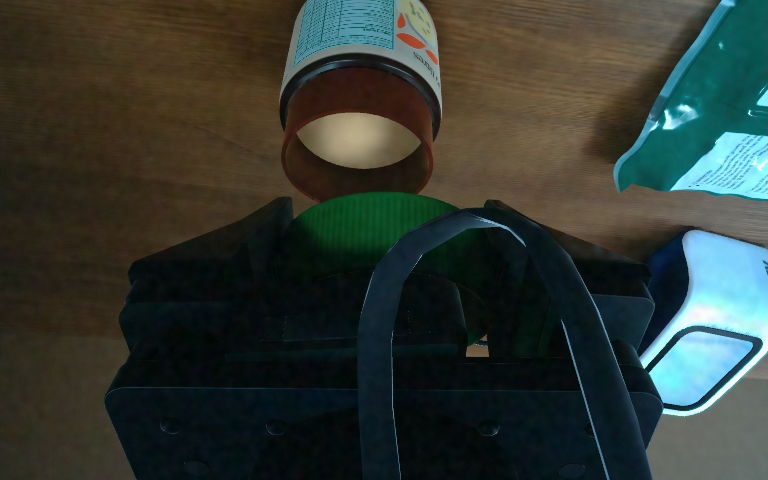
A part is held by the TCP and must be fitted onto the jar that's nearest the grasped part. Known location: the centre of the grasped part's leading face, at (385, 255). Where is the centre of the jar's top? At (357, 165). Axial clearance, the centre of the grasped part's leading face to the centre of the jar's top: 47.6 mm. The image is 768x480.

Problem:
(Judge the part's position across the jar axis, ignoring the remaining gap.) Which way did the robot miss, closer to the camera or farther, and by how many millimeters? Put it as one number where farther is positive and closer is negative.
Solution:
-10.8 mm

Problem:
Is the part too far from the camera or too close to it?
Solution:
Too close to the camera, by 10.8 mm.

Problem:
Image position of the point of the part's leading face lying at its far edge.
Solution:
(381, 302)

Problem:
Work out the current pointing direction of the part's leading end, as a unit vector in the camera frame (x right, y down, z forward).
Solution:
[0.02, -0.84, 0.55]

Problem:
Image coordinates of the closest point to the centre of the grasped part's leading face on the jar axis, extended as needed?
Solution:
(350, 270)

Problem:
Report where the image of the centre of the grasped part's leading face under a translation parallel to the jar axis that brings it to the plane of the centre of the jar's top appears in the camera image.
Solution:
(388, 148)

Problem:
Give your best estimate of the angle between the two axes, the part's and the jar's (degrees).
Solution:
1
